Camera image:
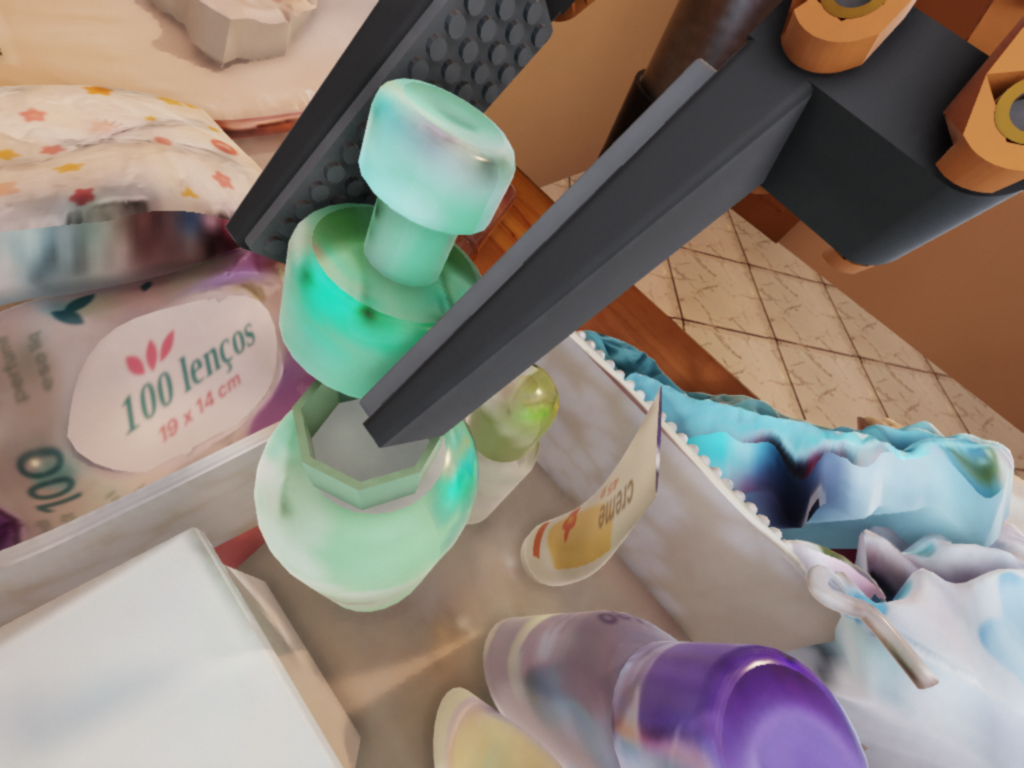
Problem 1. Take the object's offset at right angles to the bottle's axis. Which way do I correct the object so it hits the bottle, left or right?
left
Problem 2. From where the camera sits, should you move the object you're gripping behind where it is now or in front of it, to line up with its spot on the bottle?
In front
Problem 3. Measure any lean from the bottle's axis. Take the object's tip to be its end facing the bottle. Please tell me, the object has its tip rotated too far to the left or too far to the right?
Too far to the left.
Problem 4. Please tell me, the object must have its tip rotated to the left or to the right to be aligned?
To the right.
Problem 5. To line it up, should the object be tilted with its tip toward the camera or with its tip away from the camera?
Tilt it 6.6° with its tip away from the camera.
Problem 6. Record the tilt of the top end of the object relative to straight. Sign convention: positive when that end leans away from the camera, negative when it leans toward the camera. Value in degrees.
6.6°
